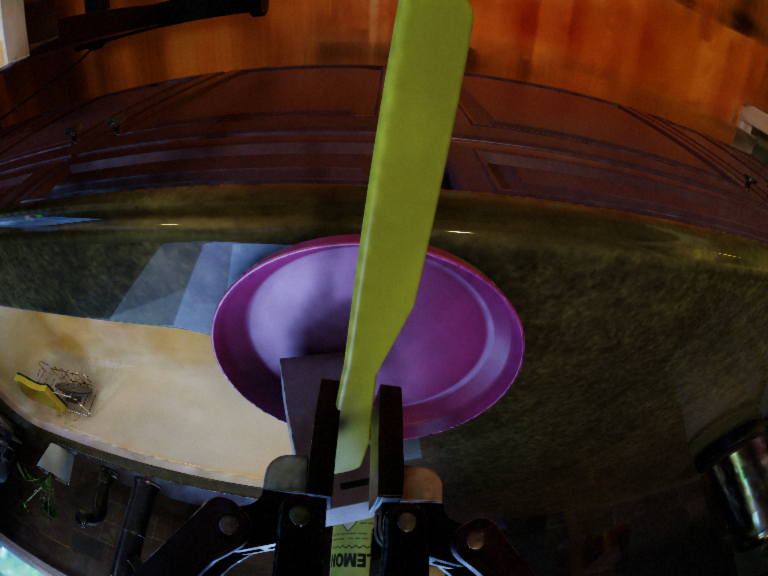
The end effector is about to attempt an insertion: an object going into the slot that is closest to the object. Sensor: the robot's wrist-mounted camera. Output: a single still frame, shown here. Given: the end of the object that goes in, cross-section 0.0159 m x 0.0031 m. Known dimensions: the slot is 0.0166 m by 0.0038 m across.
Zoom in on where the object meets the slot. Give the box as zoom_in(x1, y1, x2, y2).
zoom_in(290, 410, 390, 510)
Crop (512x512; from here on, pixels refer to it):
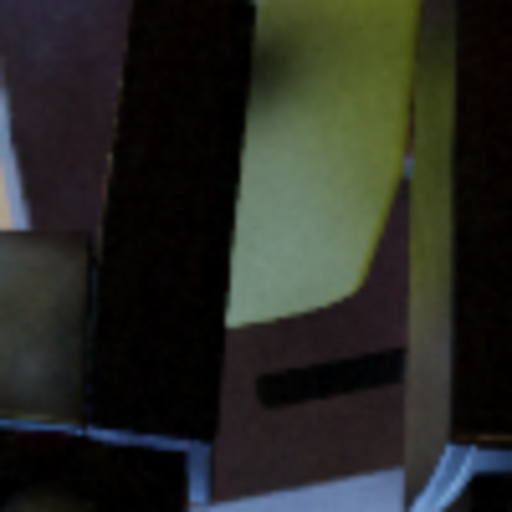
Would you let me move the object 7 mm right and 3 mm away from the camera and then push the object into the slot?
Yes. It's already straight, so go ahead.
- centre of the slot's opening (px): [338, 378]
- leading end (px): [278, 304]
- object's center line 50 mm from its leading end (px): [322, 57]
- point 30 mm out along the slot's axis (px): [375, 273]
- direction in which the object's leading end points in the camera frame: [-0.15, 0.73, 0.67]
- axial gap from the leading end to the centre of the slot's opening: 25 mm
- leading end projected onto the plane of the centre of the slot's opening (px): [258, 388]
